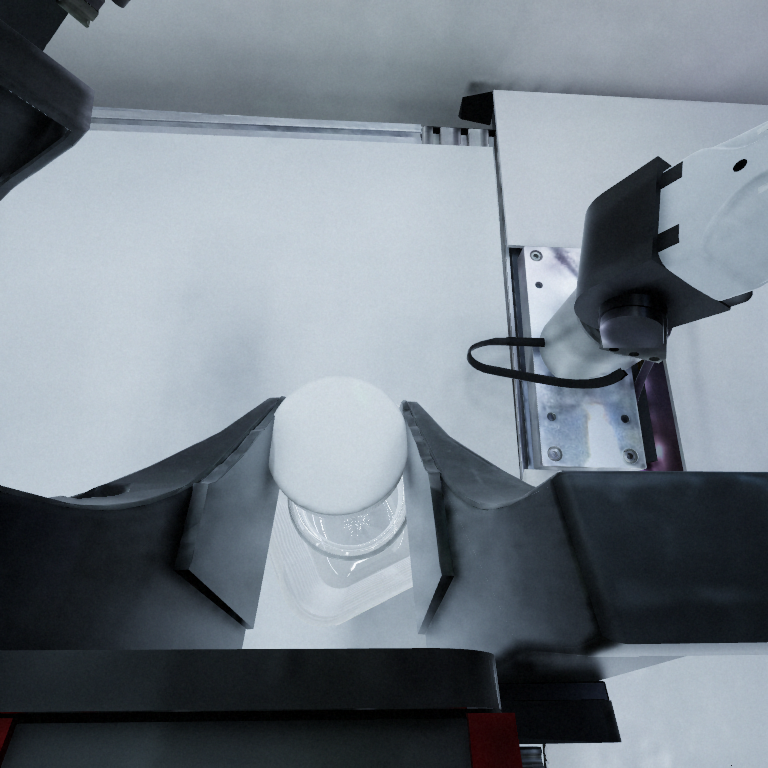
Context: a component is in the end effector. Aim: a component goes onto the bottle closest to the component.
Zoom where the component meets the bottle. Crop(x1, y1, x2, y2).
crop(240, 290, 610, 660)
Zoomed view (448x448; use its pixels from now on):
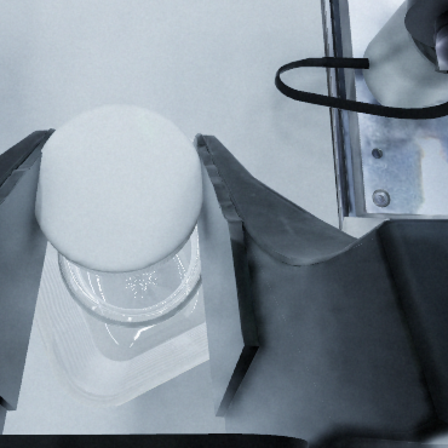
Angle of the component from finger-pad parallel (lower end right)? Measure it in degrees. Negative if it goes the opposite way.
0
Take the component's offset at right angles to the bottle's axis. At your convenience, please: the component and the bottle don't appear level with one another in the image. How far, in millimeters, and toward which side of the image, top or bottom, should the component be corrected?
Toward the bottom, 11 mm
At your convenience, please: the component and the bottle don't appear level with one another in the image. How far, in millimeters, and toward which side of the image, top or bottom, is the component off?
Toward the top, 11 mm
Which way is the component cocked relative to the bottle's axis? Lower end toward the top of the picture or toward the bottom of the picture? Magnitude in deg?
1° down
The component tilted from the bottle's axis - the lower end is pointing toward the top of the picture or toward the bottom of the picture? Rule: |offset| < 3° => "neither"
neither
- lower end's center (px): [121, 194]
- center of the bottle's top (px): [133, 242]
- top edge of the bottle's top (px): [134, 172]
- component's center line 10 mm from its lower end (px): [118, 184]
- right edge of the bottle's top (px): [203, 242]
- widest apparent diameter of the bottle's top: 145 px
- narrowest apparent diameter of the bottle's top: 140 px
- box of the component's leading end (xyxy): [39, 118, 201, 277]
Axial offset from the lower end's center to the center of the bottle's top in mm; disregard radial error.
Unclear when looking along the axis: roughly 0 to 14 mm. A look from the side would settle it.
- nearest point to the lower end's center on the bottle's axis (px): [132, 239]
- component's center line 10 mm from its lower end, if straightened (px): [119, 186]
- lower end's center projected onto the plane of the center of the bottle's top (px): [122, 199]
